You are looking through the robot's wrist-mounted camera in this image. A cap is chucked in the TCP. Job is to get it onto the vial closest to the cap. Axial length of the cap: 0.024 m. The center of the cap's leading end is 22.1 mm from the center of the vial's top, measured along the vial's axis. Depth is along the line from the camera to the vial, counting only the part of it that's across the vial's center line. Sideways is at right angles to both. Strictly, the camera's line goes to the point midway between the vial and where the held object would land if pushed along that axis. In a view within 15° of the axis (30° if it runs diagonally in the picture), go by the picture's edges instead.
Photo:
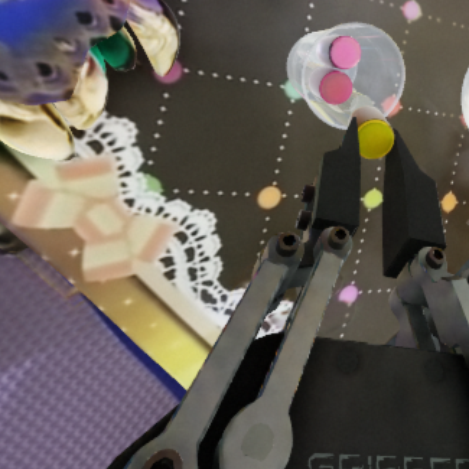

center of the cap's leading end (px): (366, 124)
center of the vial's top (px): (361, 107)
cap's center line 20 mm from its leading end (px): (373, 137)
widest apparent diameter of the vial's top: 25 px
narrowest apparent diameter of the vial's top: 23 px
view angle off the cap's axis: 17 degrees
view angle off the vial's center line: 23 degrees
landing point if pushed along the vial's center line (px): (350, 115)
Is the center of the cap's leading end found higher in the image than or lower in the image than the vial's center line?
lower
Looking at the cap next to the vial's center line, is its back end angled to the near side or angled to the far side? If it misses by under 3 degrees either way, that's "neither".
near side
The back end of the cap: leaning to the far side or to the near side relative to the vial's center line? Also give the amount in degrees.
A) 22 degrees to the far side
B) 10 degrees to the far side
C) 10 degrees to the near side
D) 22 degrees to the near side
C
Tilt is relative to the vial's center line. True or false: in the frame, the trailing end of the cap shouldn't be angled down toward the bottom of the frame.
True
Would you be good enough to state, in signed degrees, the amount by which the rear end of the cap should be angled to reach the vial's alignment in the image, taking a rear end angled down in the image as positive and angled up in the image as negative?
-9°
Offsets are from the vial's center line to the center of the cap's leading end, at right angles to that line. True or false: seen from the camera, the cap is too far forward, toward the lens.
True
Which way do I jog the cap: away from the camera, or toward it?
away
